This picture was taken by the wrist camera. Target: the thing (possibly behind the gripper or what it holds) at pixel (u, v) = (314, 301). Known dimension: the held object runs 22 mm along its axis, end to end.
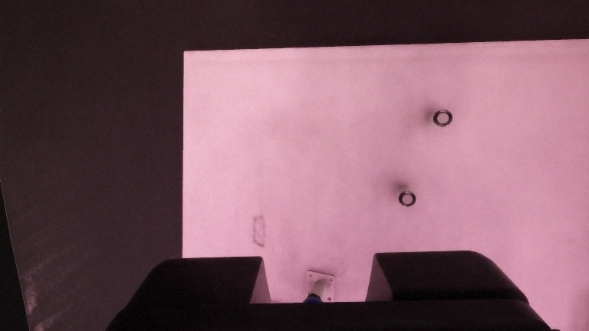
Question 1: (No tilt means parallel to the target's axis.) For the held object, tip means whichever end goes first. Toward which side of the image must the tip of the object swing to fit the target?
Right
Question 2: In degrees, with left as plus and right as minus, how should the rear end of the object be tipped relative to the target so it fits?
+11°
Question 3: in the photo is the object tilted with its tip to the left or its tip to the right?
left
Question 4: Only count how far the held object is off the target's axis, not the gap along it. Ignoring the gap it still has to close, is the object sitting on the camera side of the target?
No
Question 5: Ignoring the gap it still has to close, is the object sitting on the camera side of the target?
No
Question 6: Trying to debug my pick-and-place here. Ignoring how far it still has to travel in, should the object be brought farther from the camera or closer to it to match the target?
Closer
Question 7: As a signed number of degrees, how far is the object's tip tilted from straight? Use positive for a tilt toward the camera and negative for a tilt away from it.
-15°
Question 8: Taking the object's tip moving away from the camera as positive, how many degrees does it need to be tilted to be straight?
-15°
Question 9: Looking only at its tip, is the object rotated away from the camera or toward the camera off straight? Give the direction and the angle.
Away from the camera, 15°
